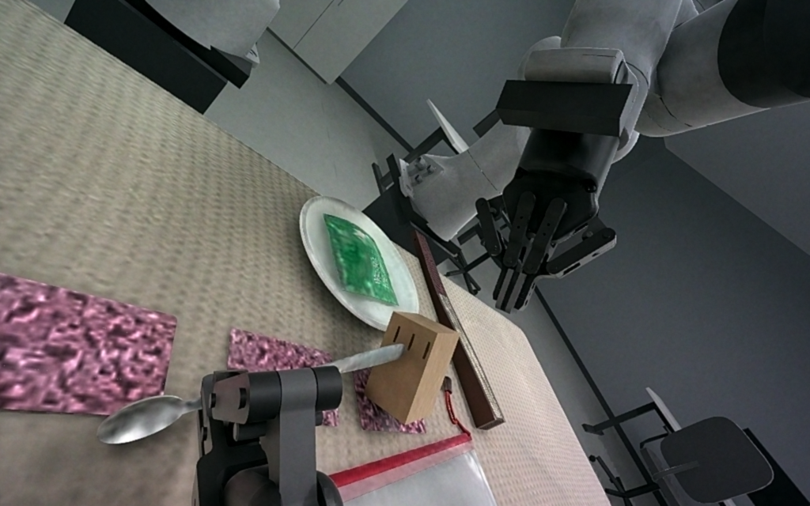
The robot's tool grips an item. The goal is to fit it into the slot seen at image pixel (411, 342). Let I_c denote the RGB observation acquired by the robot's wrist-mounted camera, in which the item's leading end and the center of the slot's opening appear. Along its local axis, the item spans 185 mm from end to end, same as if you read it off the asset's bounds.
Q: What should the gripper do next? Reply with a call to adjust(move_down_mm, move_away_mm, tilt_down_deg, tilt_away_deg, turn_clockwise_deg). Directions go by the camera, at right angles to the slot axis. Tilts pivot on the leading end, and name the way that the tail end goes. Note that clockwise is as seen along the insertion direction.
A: adjust(-5.6, -3.3, -7, -8, 0)
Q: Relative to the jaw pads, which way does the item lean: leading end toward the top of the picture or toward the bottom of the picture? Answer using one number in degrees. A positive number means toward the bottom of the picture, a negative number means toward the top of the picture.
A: 1
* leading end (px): [405, 349]
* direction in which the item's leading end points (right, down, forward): [0.64, 0.05, 0.77]
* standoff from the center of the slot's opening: 4.2 mm
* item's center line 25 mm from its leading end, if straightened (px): [386, 350]
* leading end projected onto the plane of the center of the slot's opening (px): [408, 349]
